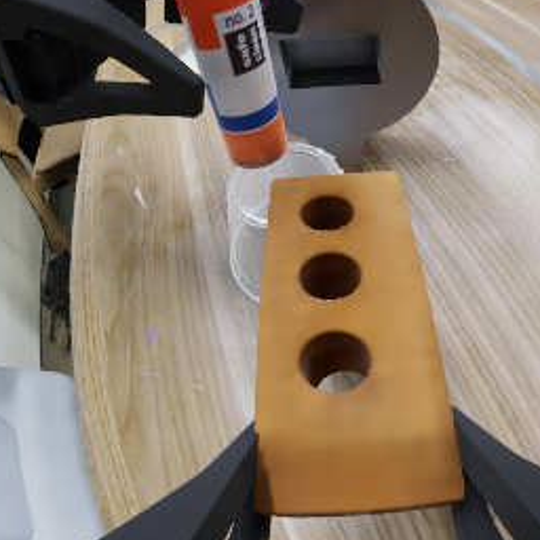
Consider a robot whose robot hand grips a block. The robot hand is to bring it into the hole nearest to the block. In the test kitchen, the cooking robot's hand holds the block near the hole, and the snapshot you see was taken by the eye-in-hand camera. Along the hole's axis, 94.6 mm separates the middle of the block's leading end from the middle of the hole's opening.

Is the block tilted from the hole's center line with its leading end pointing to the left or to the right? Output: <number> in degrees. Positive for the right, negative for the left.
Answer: -1

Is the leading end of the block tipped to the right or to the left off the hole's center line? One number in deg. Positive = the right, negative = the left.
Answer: -1

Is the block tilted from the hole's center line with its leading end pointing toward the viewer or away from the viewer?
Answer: away

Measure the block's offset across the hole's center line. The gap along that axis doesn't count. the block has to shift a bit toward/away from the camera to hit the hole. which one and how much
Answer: toward, 13.2 mm
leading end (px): x=338, y=200
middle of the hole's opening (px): x=332, y=61
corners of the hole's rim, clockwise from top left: x=278, y=39, x=382, y=33, x=381, y=84, x=286, y=89
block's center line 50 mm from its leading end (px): x=345, y=301
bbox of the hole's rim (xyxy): [278, 33, 382, 89]
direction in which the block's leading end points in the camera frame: [-0.05, -0.80, 0.60]
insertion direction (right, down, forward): [-0.04, -0.87, 0.49]
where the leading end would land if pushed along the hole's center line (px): x=333, y=80
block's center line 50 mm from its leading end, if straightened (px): x=343, y=310
